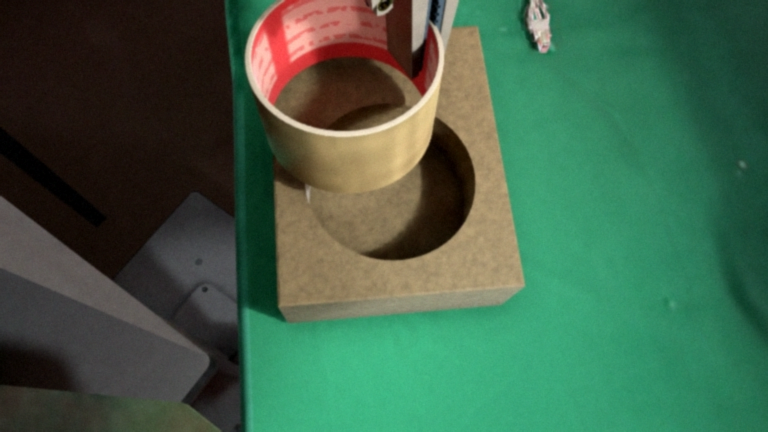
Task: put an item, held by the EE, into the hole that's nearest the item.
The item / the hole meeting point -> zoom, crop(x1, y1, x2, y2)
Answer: crop(220, 0, 630, 410)
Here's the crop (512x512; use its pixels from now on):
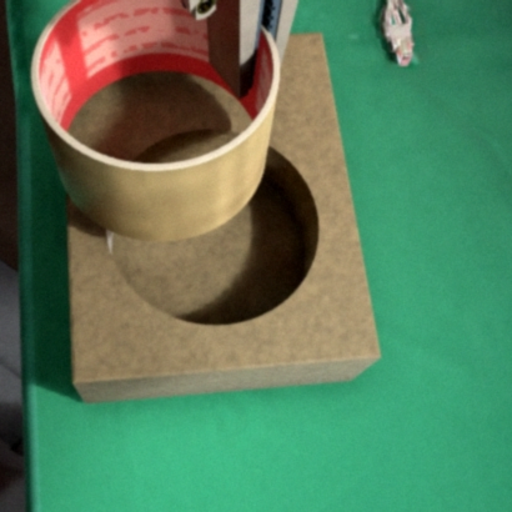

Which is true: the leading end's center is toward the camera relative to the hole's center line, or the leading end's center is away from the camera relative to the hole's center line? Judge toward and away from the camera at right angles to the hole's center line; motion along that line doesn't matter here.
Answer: Away

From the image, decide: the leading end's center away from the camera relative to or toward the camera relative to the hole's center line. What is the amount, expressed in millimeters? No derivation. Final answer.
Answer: Away, 24.5 mm

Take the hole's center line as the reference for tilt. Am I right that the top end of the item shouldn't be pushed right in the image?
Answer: No

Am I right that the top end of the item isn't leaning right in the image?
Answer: Yes

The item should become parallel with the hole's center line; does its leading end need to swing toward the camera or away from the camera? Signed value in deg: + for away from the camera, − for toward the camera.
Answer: +4

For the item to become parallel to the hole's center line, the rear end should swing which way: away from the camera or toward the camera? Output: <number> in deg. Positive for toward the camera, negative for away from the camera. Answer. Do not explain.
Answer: +4

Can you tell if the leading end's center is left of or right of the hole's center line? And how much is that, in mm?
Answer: Left, 22.1 mm
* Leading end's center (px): (161, 149)
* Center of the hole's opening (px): (213, 222)
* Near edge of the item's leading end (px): (153, 242)
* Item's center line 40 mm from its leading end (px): (157, 81)
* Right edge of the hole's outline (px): (319, 229)
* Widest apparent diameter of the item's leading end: 209 px
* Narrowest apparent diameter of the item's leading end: 175 px
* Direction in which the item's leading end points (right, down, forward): [-0.02, 0.41, 0.91]
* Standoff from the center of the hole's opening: 11.1 mm
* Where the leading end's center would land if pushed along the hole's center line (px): (161, 162)
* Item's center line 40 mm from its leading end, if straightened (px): (161, 89)
